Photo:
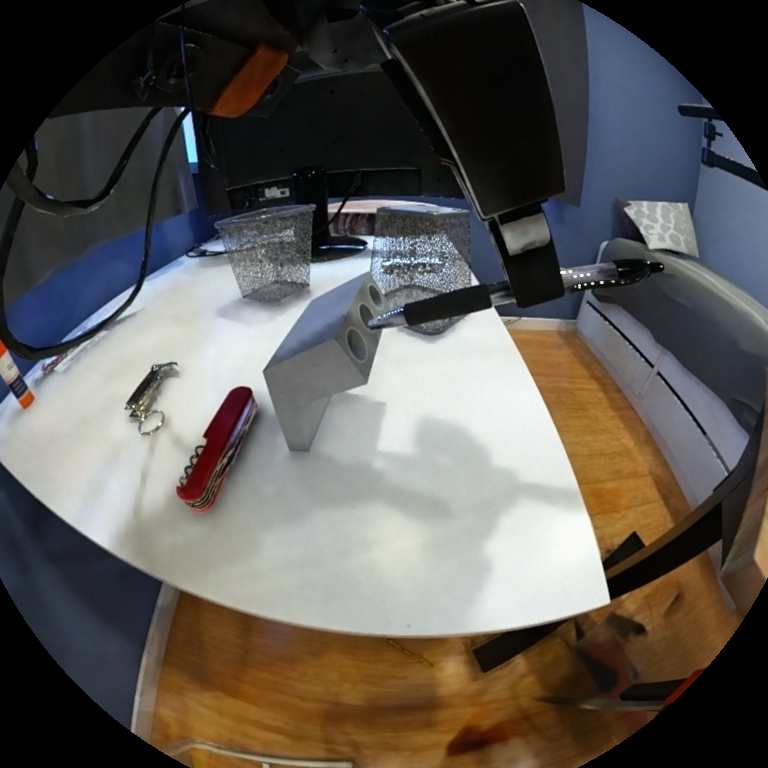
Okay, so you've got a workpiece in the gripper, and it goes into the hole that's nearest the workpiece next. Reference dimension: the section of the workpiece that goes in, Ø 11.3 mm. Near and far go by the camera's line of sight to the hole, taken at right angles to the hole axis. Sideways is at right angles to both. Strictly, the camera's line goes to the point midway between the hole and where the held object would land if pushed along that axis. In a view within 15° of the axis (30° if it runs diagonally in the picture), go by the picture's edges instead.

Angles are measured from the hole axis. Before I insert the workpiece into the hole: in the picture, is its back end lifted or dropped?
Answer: Dropped
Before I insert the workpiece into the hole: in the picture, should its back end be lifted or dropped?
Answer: Lifted
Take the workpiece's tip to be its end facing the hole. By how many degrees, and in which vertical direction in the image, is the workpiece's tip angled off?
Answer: 6° up
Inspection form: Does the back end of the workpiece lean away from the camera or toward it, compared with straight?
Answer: The back end leans 2° away from the camera.
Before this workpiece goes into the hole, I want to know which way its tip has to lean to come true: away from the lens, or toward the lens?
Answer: Away from the lens
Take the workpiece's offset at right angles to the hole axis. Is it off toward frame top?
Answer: No
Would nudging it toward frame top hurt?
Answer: No
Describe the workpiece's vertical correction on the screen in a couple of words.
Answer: Move it up
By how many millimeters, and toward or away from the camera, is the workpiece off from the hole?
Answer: 2.8 mm toward the camera.
